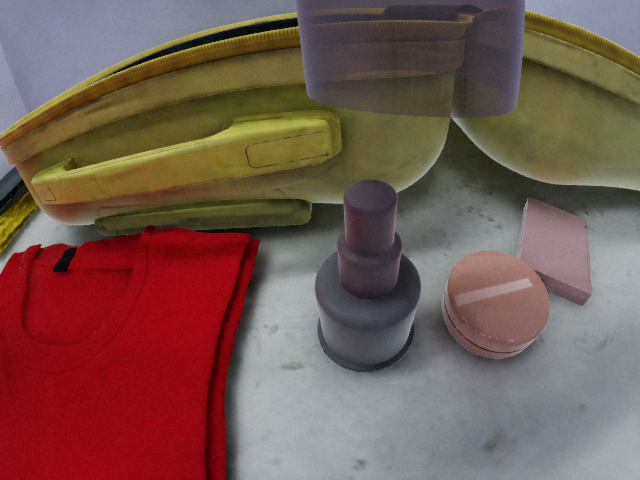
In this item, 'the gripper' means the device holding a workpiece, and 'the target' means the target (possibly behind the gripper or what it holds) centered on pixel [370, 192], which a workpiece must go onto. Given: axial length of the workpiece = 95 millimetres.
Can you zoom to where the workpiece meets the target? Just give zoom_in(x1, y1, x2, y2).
zoom_in(280, 0, 600, 320)
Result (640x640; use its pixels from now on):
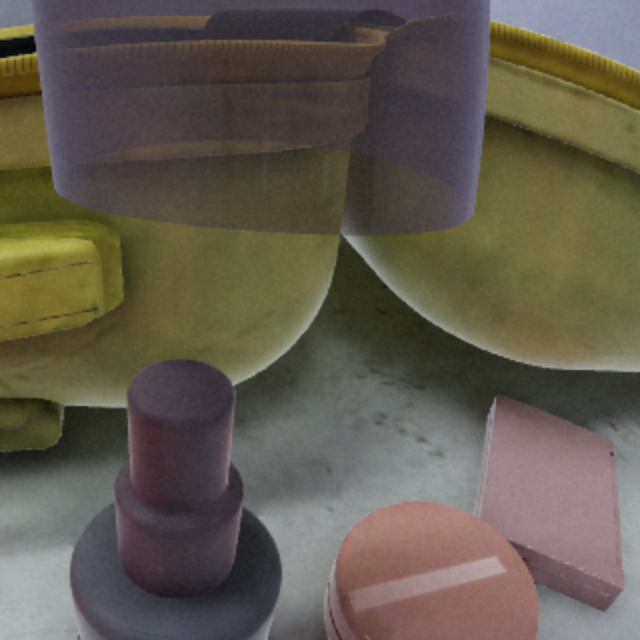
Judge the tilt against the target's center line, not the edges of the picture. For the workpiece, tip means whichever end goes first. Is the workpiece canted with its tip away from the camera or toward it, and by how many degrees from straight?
Tip toward the camera, 3.8°
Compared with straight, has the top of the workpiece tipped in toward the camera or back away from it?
It has tipped 3.8 degrees back away from the camera.
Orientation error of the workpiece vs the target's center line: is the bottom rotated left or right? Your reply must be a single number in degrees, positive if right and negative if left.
1.1
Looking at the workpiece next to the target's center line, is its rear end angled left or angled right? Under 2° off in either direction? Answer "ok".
ok
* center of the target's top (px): (181, 384)
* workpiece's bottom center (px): (264, 172)
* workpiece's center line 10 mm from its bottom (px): (263, 91)
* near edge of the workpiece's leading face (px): (282, 232)
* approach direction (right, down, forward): [0.10, 0.71, 0.70]
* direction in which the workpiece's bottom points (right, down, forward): [0.10, 0.76, 0.65]
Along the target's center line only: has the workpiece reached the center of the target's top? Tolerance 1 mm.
no
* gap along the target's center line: 31 mm
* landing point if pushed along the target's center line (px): (250, 381)
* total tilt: 3.9°
